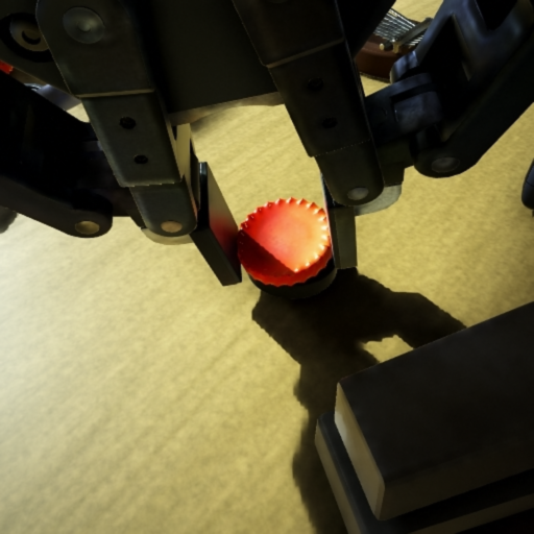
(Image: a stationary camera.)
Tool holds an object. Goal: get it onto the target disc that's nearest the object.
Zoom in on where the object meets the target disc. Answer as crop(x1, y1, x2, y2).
crop(190, 150, 390, 350)
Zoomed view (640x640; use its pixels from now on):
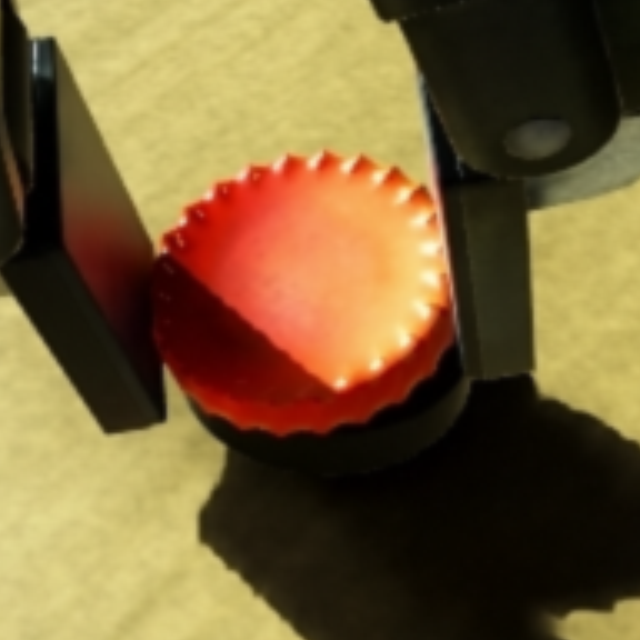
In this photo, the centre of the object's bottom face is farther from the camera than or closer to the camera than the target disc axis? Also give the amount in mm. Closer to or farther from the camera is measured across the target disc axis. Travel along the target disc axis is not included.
4.0 mm closer
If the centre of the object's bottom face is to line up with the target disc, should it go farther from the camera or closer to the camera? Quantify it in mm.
4.0 mm farther
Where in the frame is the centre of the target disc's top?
(325, 324)
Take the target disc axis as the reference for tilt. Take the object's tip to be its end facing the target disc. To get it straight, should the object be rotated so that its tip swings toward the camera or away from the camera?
Toward the camera
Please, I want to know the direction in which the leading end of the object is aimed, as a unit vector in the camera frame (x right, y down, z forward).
[0.21, 0.55, 0.81]
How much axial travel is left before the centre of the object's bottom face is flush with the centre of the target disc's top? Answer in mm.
6.2 mm
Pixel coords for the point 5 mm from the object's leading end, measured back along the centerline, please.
(301, 277)
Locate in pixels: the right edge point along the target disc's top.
(476, 327)
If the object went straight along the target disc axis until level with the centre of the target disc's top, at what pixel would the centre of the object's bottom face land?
(308, 349)
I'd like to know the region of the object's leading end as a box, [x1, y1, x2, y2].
[159, 187, 465, 439]
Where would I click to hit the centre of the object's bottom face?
(309, 307)
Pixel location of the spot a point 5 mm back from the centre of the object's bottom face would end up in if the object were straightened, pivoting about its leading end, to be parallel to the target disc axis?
(310, 270)
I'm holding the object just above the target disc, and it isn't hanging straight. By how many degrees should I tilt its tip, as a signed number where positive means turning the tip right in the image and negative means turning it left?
-10.5°
